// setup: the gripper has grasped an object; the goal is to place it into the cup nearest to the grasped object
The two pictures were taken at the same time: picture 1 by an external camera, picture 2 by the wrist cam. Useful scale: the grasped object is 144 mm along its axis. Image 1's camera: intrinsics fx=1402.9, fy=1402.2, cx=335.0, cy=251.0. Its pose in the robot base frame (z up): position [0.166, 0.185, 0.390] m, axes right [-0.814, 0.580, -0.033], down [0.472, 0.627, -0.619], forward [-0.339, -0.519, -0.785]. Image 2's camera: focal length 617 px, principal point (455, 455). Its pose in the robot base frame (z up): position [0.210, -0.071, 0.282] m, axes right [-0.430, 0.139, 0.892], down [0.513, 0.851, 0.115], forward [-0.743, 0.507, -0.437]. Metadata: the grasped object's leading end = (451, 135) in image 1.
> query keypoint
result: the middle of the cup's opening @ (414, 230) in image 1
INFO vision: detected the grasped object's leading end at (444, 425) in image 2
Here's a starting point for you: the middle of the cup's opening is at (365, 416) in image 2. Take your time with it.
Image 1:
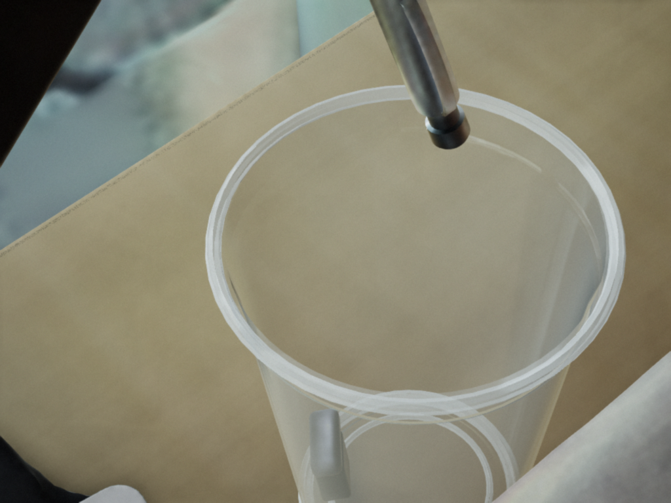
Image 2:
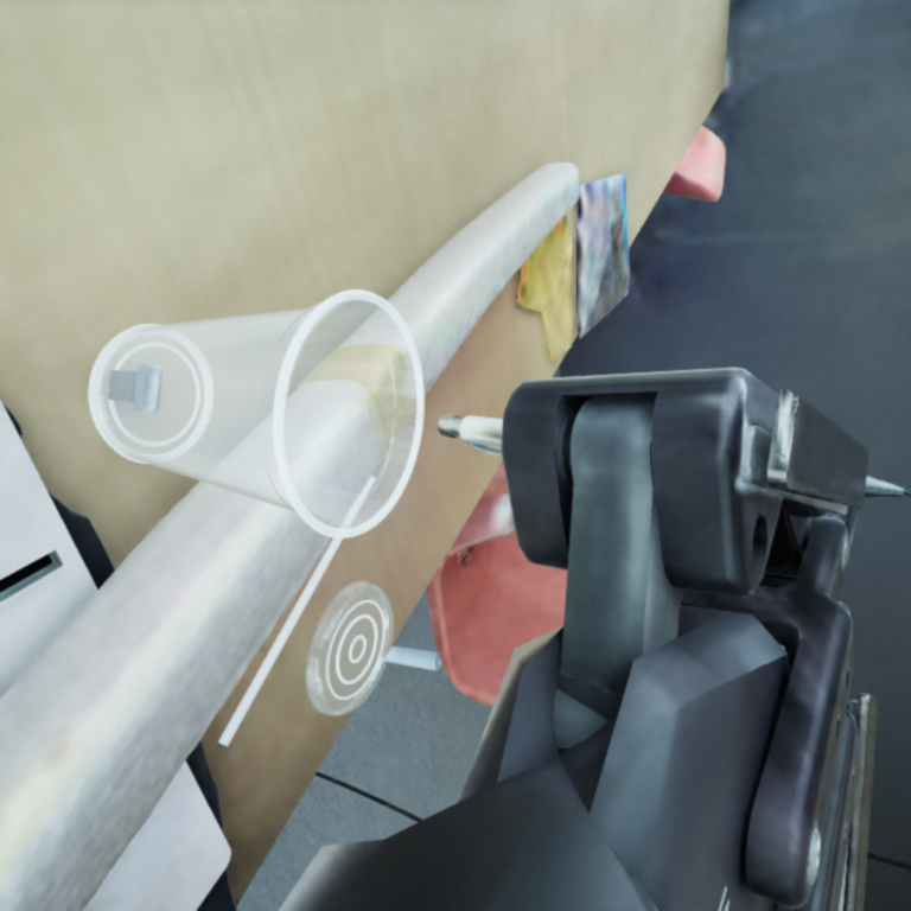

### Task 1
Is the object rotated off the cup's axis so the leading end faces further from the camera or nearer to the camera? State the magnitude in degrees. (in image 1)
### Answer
further, 4°

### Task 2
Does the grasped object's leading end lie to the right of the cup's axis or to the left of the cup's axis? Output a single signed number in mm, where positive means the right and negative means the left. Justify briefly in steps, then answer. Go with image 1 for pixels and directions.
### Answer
Leading end at (451, 135), cup at (414, 230)
Gap along the axis ≈ 30.2 mm
Pushed straight in, it lands at (447, 228)
Its miss has a component of 32.8 px to the right
Scale that way ≈ 4.5 px/mm
Offset = 32.8 / 4.5 = 7.3 mm
=> 7.3
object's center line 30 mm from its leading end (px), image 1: (412, 37)
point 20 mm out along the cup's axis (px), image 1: (415, 171)
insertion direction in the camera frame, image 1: [0.03, 0.62, 0.78]
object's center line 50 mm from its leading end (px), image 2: (558, 441)
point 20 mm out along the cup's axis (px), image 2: (410, 421)
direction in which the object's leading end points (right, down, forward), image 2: [-0.73, -0.13, 0.67]
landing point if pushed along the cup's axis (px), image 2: (376, 418)

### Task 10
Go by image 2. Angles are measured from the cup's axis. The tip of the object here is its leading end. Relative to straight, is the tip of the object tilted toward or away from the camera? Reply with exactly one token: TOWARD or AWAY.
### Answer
AWAY

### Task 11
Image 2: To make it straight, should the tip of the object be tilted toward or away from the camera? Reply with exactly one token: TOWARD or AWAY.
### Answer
TOWARD
